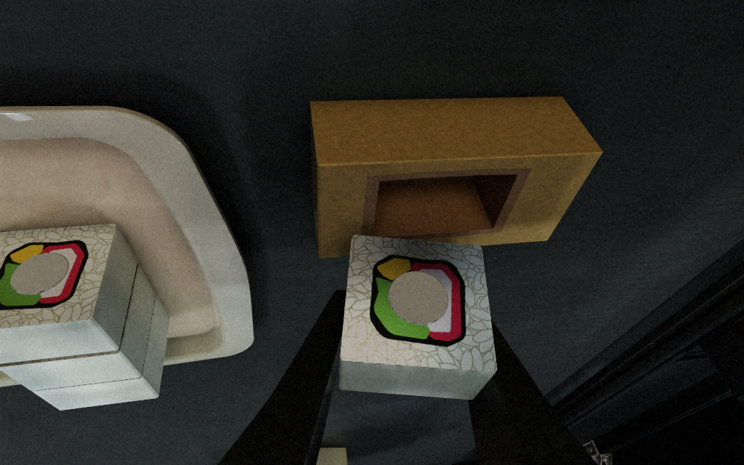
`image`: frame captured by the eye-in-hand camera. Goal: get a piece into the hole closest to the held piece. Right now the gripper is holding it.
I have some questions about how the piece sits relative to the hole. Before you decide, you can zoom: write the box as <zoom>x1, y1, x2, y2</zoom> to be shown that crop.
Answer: <zoom>240, 100, 580, 440</zoom>
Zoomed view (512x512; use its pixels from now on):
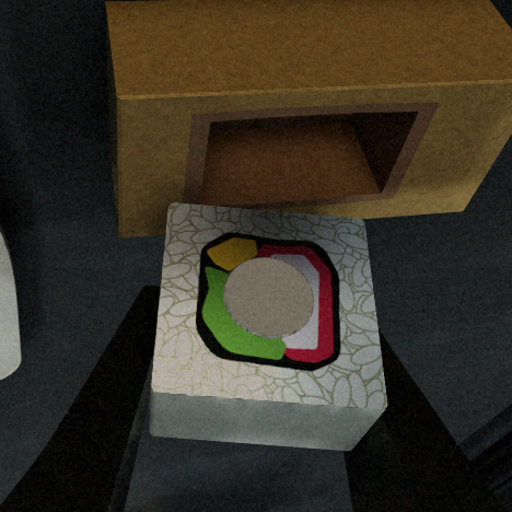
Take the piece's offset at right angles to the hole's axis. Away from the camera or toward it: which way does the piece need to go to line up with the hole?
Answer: toward
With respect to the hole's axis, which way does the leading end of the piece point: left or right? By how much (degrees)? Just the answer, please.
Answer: Right, 12 degrees
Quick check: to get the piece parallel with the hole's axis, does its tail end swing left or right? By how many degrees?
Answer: Right, 12 degrees
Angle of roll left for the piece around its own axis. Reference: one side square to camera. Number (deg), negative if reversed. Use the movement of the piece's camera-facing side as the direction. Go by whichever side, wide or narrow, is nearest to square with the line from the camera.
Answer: -9
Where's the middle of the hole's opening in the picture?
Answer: [304, 161]
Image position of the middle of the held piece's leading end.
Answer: [259, 241]
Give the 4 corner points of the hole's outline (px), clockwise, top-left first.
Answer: [210, 120], [419, 109], [380, 194], [198, 207]
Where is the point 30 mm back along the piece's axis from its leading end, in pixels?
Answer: [259, 382]
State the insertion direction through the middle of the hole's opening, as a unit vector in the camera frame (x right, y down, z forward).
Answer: [-0.16, -0.77, 0.62]
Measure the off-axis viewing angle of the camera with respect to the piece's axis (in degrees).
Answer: 56 degrees
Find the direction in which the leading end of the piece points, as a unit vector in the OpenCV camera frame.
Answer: [0.05, -0.79, 0.61]
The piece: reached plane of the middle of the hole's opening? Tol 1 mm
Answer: No
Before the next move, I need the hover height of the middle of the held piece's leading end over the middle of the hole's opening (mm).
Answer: 10.3 mm
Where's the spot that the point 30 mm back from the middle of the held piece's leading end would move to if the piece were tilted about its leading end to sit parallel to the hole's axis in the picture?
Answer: [295, 379]
